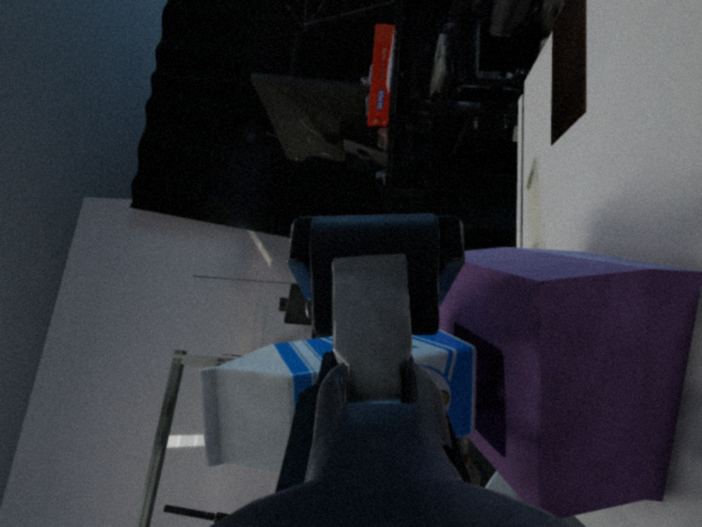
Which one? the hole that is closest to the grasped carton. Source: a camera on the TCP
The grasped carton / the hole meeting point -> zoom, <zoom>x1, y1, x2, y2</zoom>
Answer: <zoom>200, 97, 630, 527</zoom>
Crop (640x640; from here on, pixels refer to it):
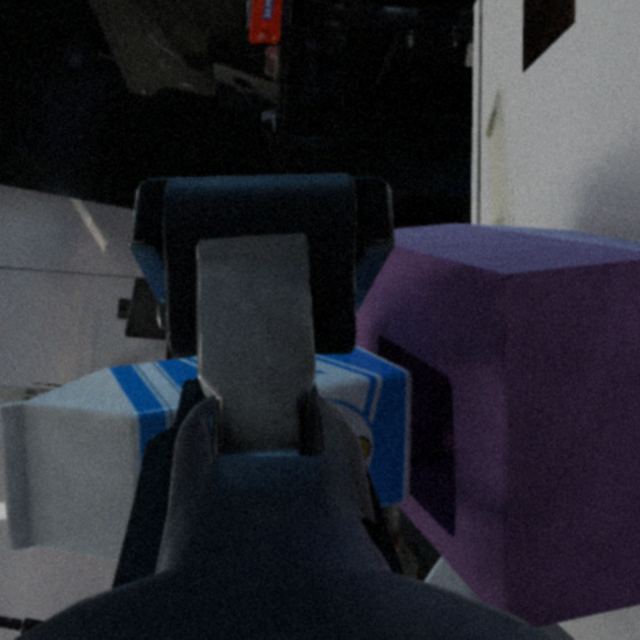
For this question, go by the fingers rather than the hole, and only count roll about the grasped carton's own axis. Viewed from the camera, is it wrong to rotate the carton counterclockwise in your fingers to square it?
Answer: No
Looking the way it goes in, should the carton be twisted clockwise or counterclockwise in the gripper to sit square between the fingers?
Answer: It should be twisted counterclockwise in the gripper.
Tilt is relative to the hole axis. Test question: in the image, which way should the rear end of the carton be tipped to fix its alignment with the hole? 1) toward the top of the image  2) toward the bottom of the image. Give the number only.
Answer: 1
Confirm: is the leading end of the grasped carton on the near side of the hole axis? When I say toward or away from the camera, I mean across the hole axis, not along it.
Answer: No
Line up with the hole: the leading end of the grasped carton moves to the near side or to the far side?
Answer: Near side
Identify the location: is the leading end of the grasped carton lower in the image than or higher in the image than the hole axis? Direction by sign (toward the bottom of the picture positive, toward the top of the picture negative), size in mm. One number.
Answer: -5.9
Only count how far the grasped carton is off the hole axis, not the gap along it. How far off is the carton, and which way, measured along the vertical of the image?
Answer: 5.9 mm toward the top
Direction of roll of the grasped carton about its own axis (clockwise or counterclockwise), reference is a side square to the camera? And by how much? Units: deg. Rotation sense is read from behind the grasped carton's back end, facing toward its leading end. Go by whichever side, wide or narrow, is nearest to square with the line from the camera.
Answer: Clockwise, 26°
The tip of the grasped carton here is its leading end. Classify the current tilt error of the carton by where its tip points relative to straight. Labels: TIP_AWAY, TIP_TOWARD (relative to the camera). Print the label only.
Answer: TIP_AWAY
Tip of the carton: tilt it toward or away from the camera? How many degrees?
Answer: Toward, 10°
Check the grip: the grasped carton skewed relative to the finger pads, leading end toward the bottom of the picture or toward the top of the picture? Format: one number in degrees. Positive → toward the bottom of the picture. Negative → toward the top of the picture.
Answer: -1
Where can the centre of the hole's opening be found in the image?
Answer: [412, 427]
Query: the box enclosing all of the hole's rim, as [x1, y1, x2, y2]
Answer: [376, 333, 457, 544]
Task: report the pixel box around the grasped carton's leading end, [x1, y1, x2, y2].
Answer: [341, 336, 415, 501]
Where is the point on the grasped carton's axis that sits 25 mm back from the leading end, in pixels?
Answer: [300, 425]
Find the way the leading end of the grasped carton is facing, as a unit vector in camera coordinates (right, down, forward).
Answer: [0.94, -0.07, 0.34]
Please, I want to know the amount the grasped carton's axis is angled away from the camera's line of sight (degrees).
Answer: 59°
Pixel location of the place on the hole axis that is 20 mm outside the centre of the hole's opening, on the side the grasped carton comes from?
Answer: [346, 437]
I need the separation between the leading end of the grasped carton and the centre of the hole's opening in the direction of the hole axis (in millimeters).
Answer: 6.1 mm
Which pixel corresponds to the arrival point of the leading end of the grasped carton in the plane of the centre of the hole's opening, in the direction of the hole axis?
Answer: [393, 409]
